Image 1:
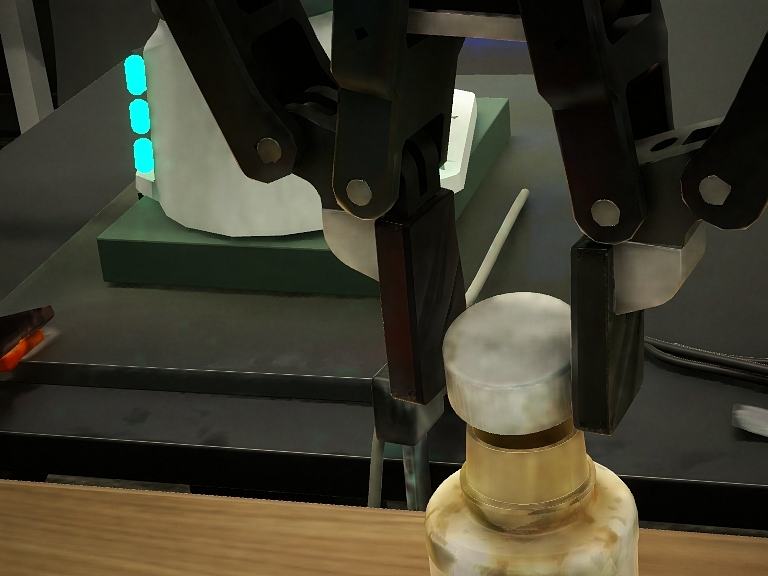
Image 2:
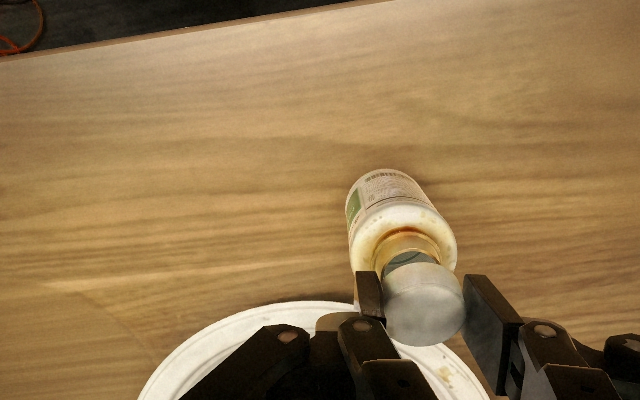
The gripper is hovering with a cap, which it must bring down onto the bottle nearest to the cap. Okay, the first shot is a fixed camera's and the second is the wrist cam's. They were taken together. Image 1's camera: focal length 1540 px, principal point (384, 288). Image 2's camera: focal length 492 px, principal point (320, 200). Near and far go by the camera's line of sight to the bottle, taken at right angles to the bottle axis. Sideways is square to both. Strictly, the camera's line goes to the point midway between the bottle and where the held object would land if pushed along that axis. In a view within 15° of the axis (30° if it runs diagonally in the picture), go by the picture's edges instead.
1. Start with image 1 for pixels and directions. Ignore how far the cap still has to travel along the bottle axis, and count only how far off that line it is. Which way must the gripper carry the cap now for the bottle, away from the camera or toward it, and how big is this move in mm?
Away from the camera, 1.8 mm.

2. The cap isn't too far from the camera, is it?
No, it isn't.

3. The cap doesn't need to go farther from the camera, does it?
Yes, it does.

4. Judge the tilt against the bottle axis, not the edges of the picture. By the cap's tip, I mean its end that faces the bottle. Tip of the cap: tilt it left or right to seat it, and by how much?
Left by 4°

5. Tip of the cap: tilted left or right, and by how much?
Right by 4°

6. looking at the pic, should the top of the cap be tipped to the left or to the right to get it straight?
right

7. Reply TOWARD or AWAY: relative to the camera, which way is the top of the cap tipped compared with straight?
TOWARD

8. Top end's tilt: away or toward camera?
toward

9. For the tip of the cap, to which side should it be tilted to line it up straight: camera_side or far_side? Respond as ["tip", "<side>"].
["tip", "camera_side"]
